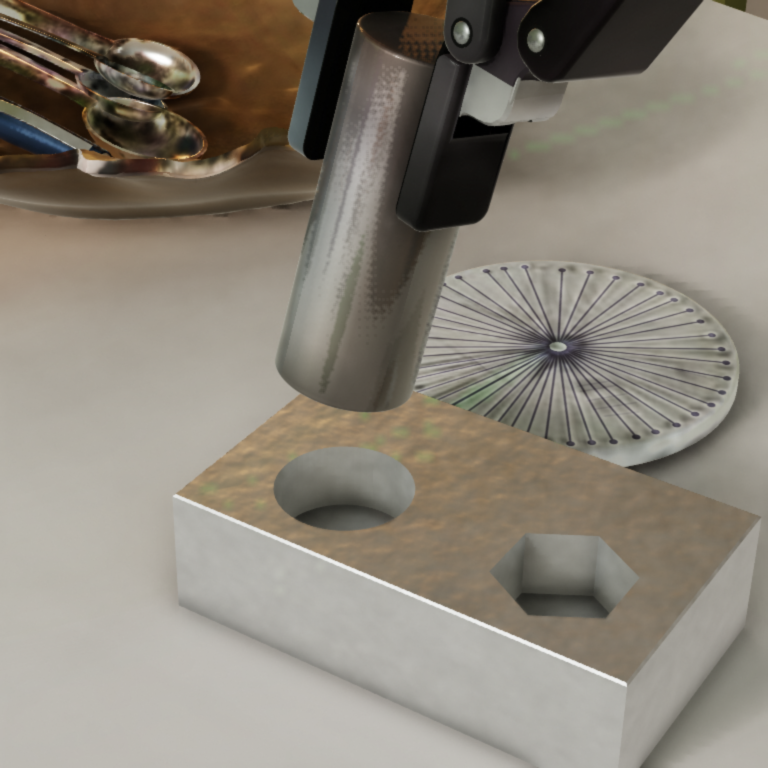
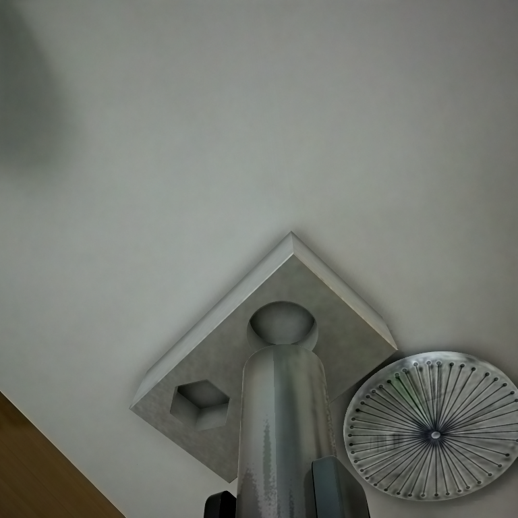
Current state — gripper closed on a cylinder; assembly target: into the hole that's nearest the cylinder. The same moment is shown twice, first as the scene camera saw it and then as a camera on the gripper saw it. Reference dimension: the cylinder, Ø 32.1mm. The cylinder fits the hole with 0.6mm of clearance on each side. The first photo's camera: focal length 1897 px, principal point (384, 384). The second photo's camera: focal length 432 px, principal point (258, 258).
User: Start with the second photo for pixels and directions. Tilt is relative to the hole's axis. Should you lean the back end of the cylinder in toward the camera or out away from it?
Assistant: toward

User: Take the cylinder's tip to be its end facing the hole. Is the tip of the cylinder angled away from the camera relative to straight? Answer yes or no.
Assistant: no

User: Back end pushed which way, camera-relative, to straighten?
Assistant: Toward the camera.
